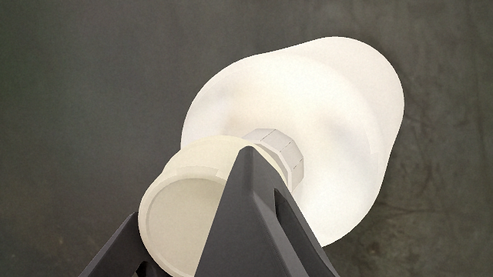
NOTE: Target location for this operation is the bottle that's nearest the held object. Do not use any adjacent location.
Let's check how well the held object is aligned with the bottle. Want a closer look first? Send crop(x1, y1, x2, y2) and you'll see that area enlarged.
crop(120, 57, 340, 277)
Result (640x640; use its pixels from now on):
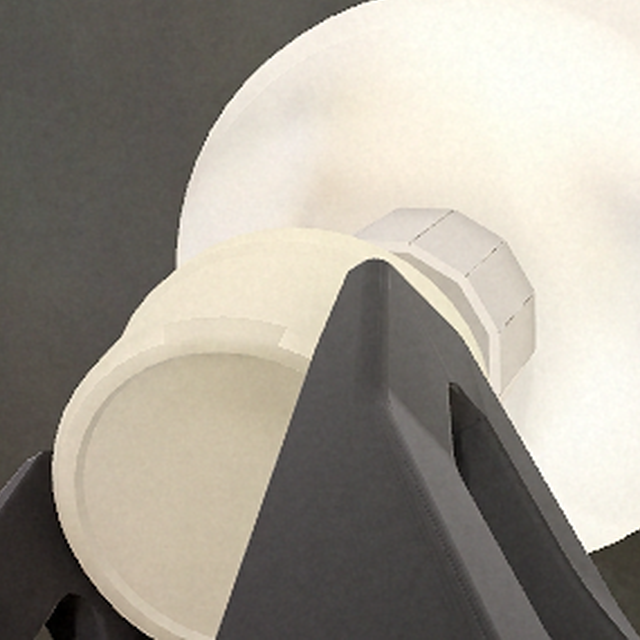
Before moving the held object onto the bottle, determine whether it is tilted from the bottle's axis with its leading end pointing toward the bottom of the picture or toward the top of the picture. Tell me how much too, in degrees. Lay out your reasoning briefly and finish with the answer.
Leading end at (306, 401)
20 mm back along its center line: (253, 483)
If it were straight, that would be at (230, 468)
The difference has a component of 13.3 px toward the bottom of the picture
At about 9.86 px/mm, that's 13.3 / 9.86 = 1.3 mm
Its back end leans asin(1.3 / 20) = 4° that way, so its leading end points toward the top of the picture
Final answer: 4 degrees up
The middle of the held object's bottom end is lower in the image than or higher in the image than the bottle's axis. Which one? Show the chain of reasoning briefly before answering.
Leading end at (306, 401), bottle at (383, 356)
Gap along the axis ≈ 38.6 mm
Pushed straight on, it lands at (412, 307)
Its miss has a component of 51.9 px toward the top of the picture
Scale that way ≈ 7.29 px/mm
Offset = 51.9 / 7.29 = 7.1 mm
Final answer: Higher
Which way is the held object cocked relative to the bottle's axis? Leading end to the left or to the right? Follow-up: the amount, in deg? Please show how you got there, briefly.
Leading end at (306, 401)
20 mm back along its center line: (253, 483)
If it were straight, that would be at (230, 468)
The difference has a component of 22.2 px to the right
At about 9.81 px/mm, that's 22.2 / 9.81 = 2.3 mm
Its back end leans asin(2.3 / 20) = 7° that way, so its leading end points to the left
Final answer: 7 degrees left
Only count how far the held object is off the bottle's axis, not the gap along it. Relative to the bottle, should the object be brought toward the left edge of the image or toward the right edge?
It should be brought toward the left edge.
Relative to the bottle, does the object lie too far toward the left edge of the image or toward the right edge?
It lies too far toward the right edge.
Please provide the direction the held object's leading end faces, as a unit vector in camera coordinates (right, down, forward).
[0.21, -0.29, 0.93]
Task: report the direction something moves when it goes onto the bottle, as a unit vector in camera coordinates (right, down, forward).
[0.32, -0.22, 0.92]
